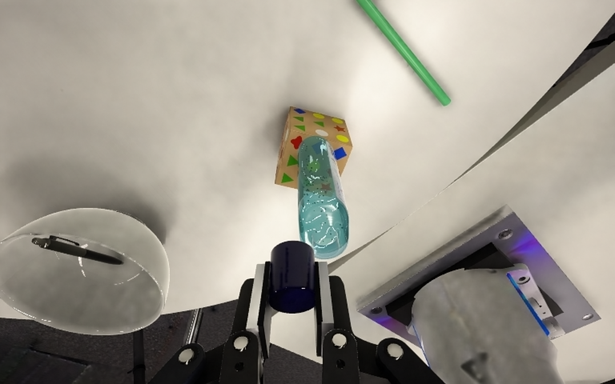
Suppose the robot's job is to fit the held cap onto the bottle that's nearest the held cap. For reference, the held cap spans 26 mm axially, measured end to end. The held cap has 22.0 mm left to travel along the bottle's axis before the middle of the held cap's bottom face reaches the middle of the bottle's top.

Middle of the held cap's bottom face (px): x=292, y=254
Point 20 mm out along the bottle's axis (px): x=327, y=261
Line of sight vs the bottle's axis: 44°
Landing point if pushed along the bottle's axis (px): x=292, y=225
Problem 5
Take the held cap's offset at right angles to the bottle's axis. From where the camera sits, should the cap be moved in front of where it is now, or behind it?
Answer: behind
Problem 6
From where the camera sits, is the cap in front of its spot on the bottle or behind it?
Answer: in front
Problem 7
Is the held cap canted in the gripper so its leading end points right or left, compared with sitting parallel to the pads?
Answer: Left
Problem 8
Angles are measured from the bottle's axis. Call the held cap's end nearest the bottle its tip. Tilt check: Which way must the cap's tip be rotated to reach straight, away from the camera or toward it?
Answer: The tip must be rotated 5° away from the camera.
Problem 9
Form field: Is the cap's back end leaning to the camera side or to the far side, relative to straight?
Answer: The back end leans 5° to the far side.
